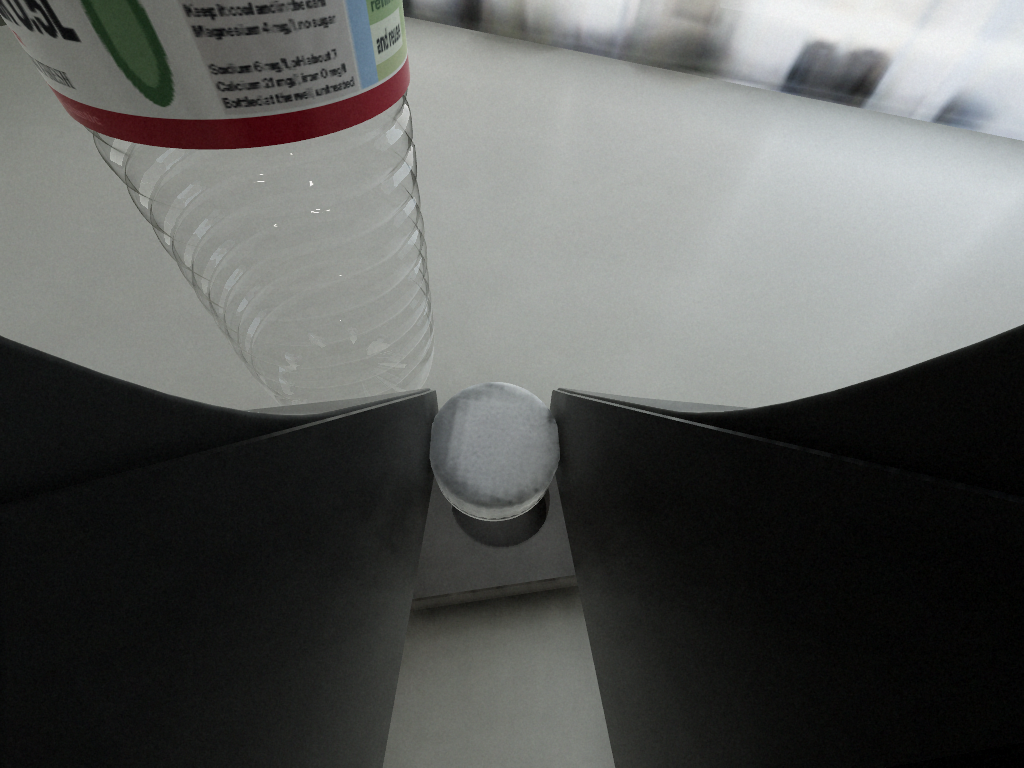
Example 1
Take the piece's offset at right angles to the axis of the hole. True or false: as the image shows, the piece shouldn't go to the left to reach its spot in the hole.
True
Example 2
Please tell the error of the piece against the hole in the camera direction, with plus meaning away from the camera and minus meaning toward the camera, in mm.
-4 mm
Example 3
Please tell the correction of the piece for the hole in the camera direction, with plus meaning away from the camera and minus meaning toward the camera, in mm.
+4 mm
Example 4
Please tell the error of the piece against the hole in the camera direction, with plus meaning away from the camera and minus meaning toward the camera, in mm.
-4 mm
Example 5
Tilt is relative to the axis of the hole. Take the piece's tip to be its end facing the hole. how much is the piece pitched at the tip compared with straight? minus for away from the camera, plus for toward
-11°
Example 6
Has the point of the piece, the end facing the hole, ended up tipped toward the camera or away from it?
Away from it
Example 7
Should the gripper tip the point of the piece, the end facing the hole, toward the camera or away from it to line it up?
Toward the camera
